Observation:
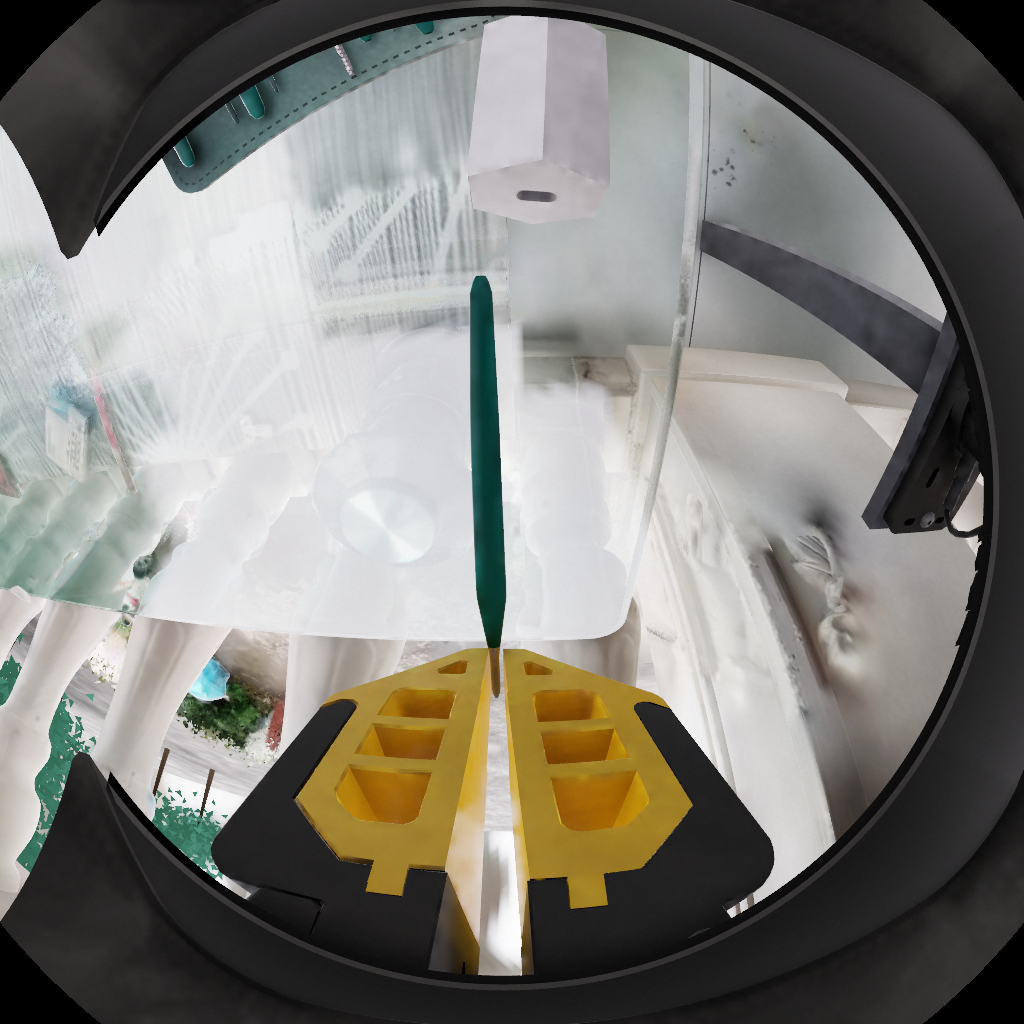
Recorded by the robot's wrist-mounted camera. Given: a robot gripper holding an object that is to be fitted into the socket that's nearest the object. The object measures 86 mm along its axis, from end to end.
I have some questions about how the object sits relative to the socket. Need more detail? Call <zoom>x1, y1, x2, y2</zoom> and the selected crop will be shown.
<zoom>300, 120, 700, 520</zoom>
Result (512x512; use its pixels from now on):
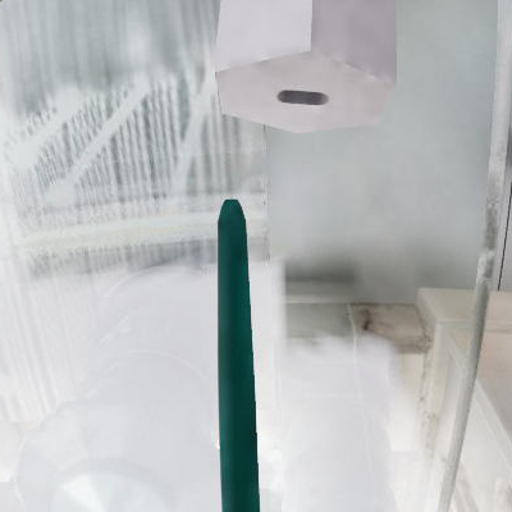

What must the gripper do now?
Swing the object's rear end 5° to the left and 6° toward the viewer, pivoting on its leading end. Move the object 0.89 cm to the right and 0.45 cm away from the viewer. Then push it straight in.
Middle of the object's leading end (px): (231, 200)
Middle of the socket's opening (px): (302, 97)
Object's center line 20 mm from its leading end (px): (235, 348)
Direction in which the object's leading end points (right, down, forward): [-0.03, -0.94, -0.33]
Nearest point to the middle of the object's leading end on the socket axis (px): (296, 212)
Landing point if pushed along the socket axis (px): (239, 80)
